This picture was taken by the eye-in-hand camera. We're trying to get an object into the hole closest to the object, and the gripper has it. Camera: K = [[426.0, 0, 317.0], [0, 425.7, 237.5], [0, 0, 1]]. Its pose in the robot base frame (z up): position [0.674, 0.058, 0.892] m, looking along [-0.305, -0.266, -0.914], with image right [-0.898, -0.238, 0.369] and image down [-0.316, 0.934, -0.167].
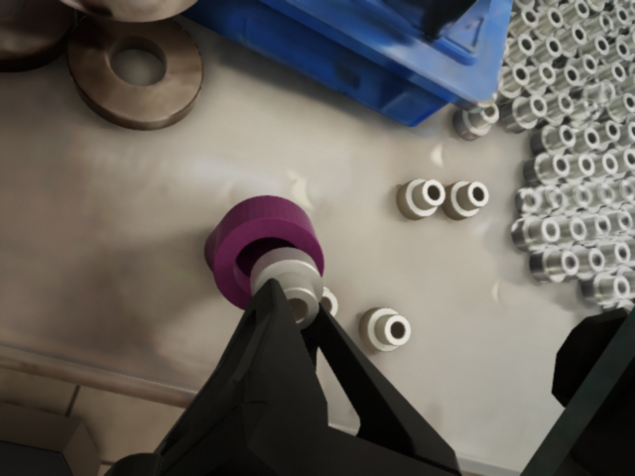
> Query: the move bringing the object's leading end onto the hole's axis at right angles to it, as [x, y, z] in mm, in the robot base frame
[4.8, 2.6, -1.9]
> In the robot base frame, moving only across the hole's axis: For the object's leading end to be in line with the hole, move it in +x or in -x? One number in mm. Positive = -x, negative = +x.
-4.8
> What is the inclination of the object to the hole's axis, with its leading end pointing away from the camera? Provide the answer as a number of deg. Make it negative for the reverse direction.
1
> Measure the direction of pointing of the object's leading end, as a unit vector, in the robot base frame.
[0.03, -0.56, -0.83]
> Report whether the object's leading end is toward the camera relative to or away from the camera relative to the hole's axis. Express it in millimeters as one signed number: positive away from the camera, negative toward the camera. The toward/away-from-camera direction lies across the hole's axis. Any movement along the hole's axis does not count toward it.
-0.5
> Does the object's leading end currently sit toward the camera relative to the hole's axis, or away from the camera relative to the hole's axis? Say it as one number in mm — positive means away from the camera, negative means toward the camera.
-0.5
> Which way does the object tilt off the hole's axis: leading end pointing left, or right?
Left
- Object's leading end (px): [284, 278]
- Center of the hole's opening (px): [269, 269]
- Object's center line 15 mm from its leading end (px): [289, 296]
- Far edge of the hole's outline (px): [274, 298]
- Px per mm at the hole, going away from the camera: 1.9
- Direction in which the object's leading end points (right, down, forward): [-0.20, -0.39, 0.90]
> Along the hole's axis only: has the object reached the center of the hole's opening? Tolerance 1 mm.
No
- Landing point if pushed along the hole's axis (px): [282, 266]
